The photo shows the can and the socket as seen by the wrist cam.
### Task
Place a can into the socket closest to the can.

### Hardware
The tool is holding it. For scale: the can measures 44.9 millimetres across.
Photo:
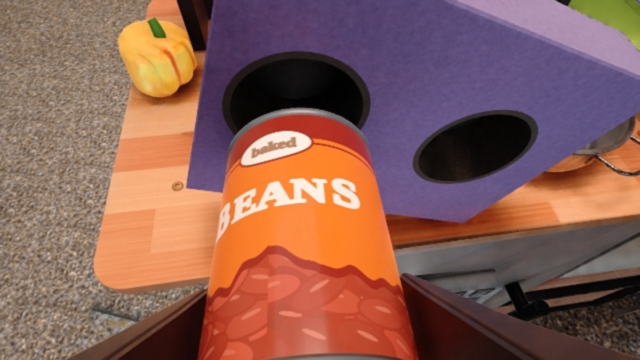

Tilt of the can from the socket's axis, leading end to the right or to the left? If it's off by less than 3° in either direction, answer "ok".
ok
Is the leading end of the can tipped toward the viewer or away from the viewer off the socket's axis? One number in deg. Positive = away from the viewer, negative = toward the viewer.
9
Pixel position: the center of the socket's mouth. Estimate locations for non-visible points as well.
(297, 113)
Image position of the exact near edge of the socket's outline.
(294, 58)
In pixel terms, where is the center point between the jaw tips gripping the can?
(305, 294)
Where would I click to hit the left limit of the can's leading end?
(228, 168)
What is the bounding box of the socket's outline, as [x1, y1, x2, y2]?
[229, 58, 363, 153]
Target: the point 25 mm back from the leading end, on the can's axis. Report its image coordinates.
(303, 231)
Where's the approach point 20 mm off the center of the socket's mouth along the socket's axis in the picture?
(300, 159)
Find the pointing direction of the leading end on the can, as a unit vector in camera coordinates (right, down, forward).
[-0.07, -0.74, 0.67]
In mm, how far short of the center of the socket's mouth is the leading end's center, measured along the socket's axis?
23 mm
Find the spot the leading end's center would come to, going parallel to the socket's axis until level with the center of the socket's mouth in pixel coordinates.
(297, 113)
